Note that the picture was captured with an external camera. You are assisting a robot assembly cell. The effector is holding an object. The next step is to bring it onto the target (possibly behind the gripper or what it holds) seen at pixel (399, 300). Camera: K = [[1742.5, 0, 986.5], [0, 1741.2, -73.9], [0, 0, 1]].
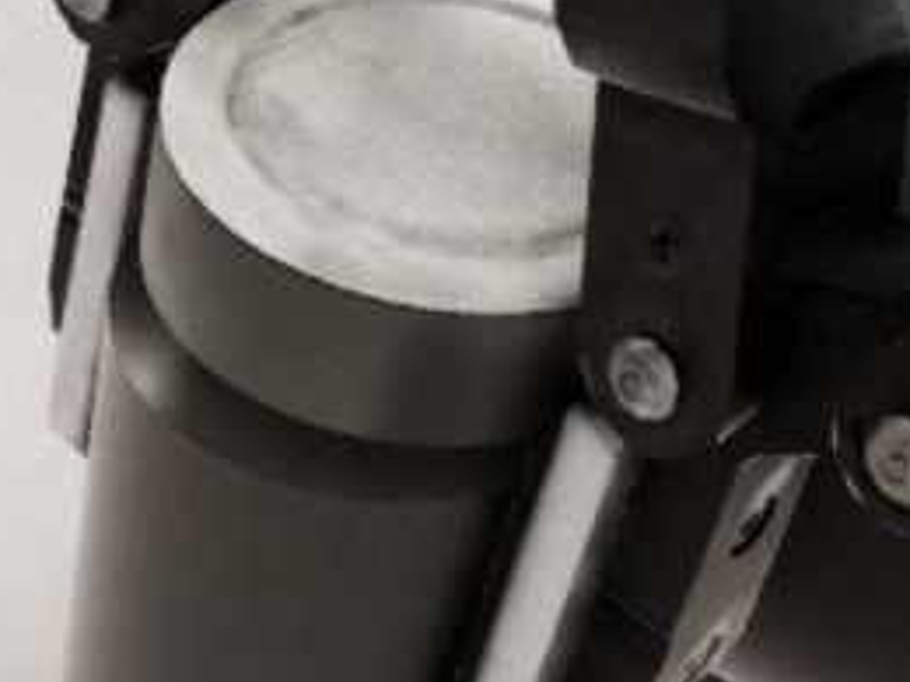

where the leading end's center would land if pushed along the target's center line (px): (423, 296)
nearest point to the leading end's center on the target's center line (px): (411, 249)
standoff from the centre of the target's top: 5.2 mm
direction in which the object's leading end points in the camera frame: [-0.32, 0.84, 0.43]
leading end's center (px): (435, 246)
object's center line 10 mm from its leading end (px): (459, 143)
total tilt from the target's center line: 0 degrees
